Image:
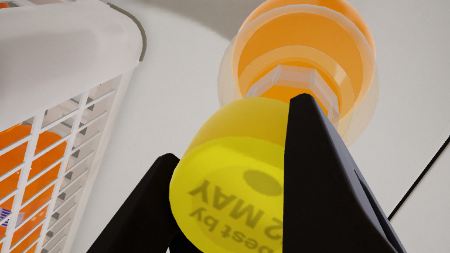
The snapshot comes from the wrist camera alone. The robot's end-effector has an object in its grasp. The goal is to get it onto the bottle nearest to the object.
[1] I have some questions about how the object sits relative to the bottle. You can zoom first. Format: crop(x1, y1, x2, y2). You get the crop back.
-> crop(190, 0, 440, 250)
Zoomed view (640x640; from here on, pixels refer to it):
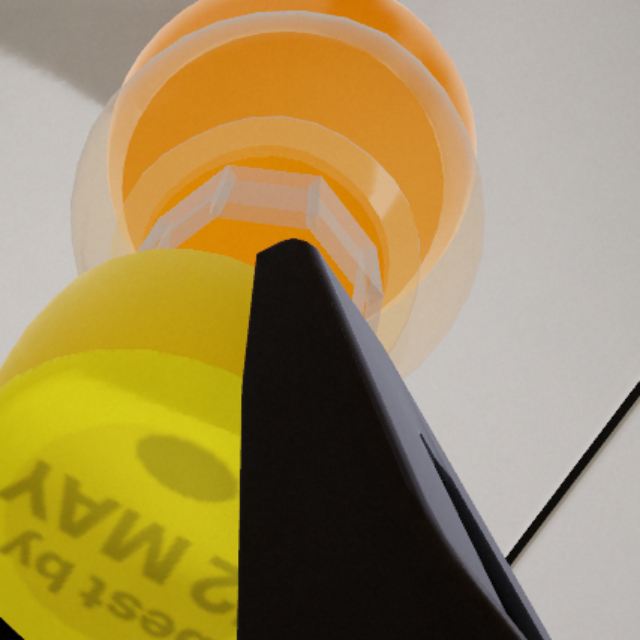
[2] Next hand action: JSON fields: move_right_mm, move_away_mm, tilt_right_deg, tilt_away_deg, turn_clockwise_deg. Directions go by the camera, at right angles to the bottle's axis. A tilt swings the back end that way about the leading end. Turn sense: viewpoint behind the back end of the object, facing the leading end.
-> {"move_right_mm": 3.6, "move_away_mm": -5.2, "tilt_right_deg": 0, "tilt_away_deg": -5, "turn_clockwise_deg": 0}
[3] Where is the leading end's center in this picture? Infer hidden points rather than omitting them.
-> [181, 406]
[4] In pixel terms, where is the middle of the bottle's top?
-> [247, 327]
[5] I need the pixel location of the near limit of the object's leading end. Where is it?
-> [222, 253]
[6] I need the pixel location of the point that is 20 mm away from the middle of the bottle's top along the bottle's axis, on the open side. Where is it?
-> [225, 427]
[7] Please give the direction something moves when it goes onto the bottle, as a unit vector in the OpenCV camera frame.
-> [0.22, -0.34, 0.91]
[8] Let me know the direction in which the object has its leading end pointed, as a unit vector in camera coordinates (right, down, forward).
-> [0.23, -0.41, 0.88]
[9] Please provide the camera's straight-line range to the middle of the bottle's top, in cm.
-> 8.9 cm
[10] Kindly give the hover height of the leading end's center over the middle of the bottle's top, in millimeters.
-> 8
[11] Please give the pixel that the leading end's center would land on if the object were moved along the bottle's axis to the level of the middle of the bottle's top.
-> [193, 368]
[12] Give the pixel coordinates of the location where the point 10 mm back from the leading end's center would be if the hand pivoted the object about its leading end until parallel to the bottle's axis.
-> [162, 462]
